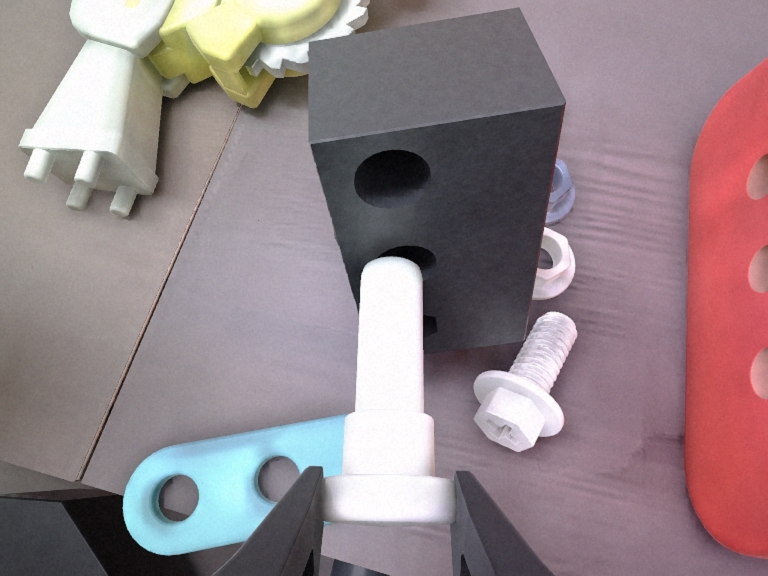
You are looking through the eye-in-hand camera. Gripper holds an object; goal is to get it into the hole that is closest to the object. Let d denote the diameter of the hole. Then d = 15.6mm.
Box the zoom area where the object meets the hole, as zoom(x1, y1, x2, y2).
zoom(150, 200, 490, 540)
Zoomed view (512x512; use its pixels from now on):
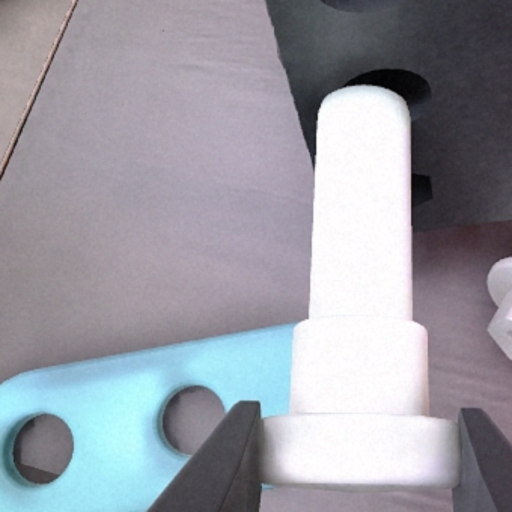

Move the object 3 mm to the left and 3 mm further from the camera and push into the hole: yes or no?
No. That move goes the wrong way. Swing the object's tail end 7.2 degrees to the right and 11.5 degrees nearer to the camera, pivoting on its leading end. Shift the object 3 mm to the right and 3 mm further from the camera. Then push it straight in.
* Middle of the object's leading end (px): [364, 101]
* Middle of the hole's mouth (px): [383, 100]
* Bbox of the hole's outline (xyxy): [336, 68, 431, 129]
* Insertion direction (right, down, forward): [-0.08, -0.79, 0.60]
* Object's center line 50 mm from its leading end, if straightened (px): [402, 420]
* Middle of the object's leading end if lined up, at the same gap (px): [385, 109]
